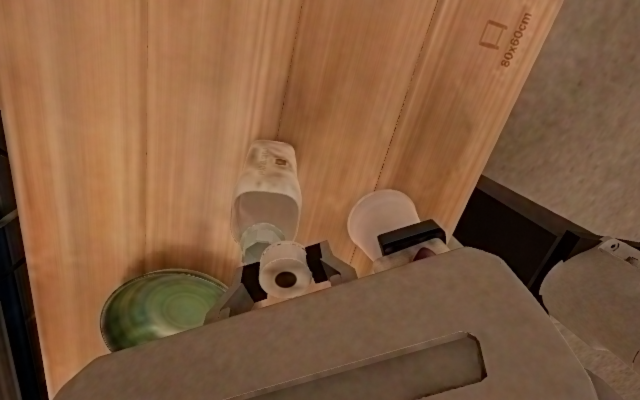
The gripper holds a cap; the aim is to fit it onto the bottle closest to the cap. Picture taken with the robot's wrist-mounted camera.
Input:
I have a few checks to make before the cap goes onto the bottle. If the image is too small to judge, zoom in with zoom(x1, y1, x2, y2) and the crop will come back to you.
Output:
zoom(200, 170, 360, 330)
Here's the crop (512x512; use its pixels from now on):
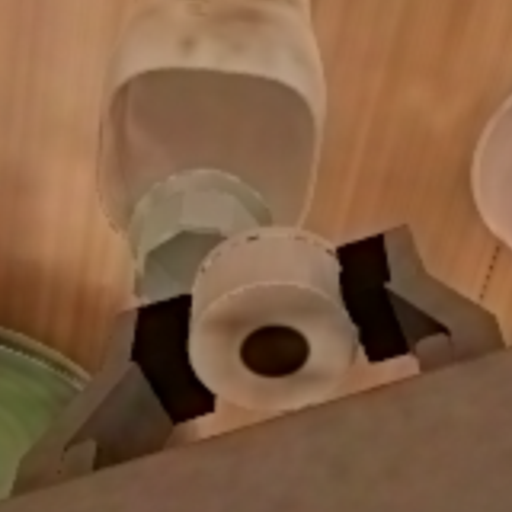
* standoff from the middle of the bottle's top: 4.4 mm
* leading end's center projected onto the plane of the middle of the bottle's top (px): (274, 276)
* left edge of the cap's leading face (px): (193, 288)
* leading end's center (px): (274, 289)
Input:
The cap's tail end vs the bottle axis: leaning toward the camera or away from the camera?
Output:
away
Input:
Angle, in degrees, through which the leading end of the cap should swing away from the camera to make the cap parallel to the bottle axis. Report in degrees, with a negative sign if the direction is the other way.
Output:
4
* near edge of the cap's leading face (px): (278, 224)
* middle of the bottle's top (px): (197, 278)
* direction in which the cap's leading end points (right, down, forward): [-0.11, -0.48, 0.87]
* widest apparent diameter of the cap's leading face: 160 px
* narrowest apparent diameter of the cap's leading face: 123 px
